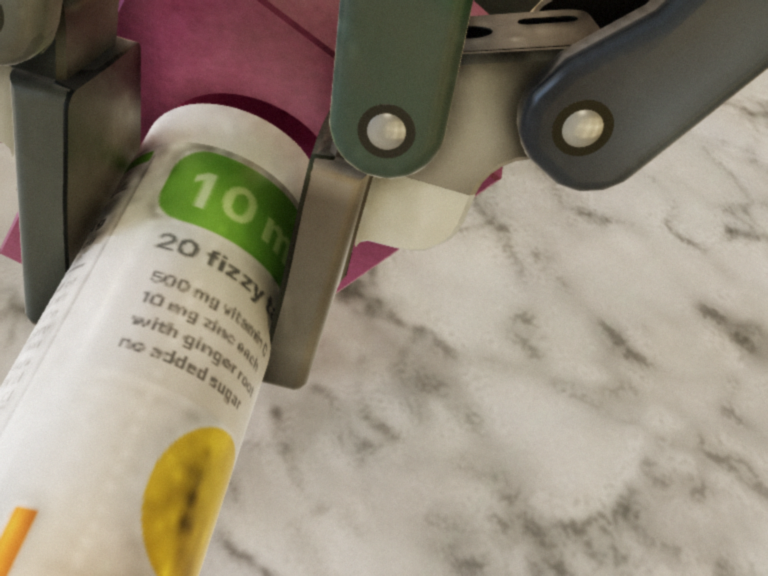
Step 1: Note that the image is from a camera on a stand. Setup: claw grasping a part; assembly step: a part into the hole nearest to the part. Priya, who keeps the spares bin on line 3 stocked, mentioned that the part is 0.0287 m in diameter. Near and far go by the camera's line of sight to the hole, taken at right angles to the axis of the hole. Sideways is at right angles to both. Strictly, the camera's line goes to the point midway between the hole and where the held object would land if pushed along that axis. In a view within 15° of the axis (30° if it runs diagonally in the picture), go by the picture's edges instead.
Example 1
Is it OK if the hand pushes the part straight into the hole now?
No. Move the part 1.8 mm to the right and 4.9 mm away from the viewer. Then guide it straight in.
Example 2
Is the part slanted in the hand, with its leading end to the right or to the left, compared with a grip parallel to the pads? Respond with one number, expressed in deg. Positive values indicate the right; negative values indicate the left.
0
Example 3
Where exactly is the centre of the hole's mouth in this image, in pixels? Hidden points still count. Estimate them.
x=249, y=167
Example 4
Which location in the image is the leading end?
x=233, y=176
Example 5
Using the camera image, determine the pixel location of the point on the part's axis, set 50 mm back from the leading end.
x=103, y=471
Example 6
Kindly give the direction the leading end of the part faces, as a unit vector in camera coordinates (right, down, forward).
[0.17, -0.79, 0.59]
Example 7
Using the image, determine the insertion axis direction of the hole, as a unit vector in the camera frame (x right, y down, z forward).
[0.17, -0.79, 0.59]
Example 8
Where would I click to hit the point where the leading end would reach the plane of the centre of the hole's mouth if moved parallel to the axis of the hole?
x=247, y=144
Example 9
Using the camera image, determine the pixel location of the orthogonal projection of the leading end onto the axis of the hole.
x=236, y=198
